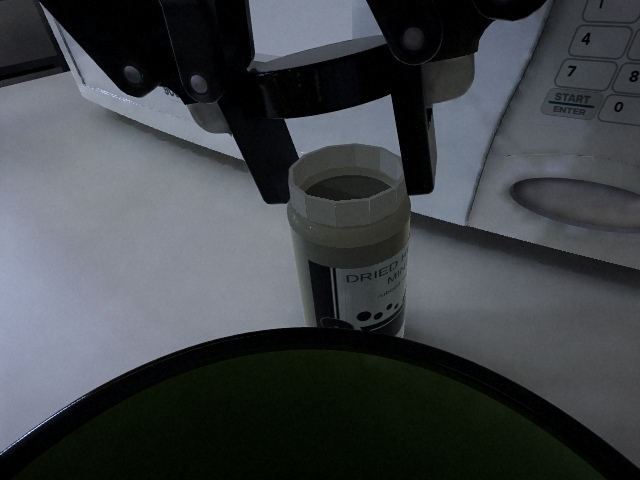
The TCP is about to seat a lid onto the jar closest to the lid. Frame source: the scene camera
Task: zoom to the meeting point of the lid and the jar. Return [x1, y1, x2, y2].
[190, 50, 410, 270]
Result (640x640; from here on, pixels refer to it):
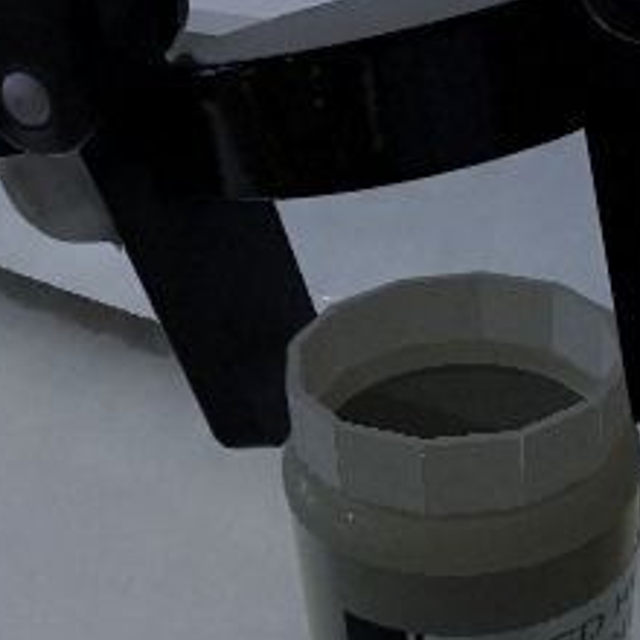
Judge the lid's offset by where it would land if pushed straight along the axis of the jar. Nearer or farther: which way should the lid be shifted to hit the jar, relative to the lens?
Nearer
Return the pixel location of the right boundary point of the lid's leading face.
(636, 82)
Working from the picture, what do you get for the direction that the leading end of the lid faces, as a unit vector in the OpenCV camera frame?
[0.21, 0.86, 0.47]
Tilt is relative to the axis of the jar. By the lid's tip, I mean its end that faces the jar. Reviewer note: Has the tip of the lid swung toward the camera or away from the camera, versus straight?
The tip has swung 9° toward the camera.
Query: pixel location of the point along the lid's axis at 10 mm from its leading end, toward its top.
(393, 25)
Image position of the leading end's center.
(414, 131)
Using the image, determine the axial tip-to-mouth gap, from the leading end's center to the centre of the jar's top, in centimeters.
2.4 cm
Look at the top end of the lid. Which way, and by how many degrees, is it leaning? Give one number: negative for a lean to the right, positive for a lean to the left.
+8°
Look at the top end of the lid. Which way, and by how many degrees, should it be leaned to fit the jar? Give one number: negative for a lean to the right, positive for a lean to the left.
-8°
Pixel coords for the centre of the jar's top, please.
(455, 349)
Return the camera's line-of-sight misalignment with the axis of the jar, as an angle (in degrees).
61 degrees
